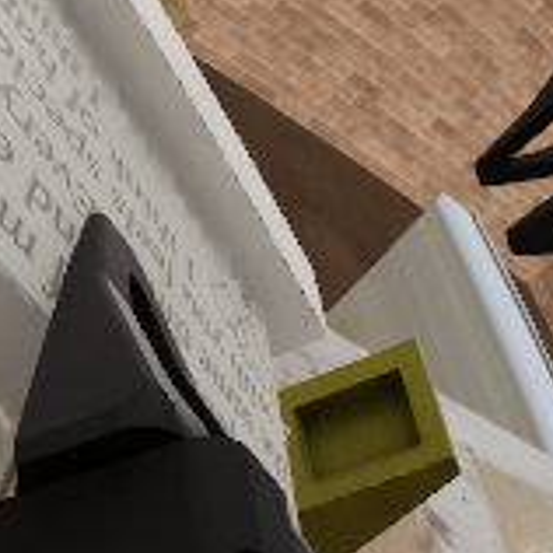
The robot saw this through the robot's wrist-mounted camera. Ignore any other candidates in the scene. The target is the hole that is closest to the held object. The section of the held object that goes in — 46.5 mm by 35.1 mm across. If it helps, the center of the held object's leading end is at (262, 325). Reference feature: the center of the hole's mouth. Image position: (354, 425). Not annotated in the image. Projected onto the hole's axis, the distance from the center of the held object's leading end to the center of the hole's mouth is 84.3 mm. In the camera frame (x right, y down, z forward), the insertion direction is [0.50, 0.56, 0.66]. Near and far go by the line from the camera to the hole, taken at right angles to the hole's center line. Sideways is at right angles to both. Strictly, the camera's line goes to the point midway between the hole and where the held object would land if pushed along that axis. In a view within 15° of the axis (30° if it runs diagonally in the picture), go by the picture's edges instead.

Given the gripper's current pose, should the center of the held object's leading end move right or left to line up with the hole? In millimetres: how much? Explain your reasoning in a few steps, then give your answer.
Leading end at (262, 325), hole at (354, 425)
Gap along the axis ≈ 84.3 mm
Pushed straight in, it lands at (337, 431)
Its miss has a component of 16.7 px left
Scale that way ≈ 2.29 px/mm
Offset = 16.7 / 2.29 = 7.3 mm
Answer: 7.3 mm right
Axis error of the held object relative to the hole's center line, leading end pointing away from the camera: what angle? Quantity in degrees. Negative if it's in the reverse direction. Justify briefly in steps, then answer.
If it were straight, the held object would be seen about 42° from end-on
It's seen about 46° from end-on
Its tail end leans 46 - 42 = 4° farther from the camera, so its leading end points closer to the camera
Answer: -4
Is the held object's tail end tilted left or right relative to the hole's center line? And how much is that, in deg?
2° right
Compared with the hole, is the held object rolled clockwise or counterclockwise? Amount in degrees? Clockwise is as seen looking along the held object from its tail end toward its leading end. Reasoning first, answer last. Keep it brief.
Across its leading end, its midline runs from (205, 348) to (321, 303)
Matched to the hole, that would run from (206, 348) to (321, 302)
So it's rolled about 0°
Answer: 0°
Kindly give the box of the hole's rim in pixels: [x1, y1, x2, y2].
[291, 367, 422, 485]
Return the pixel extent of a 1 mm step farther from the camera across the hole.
1.9
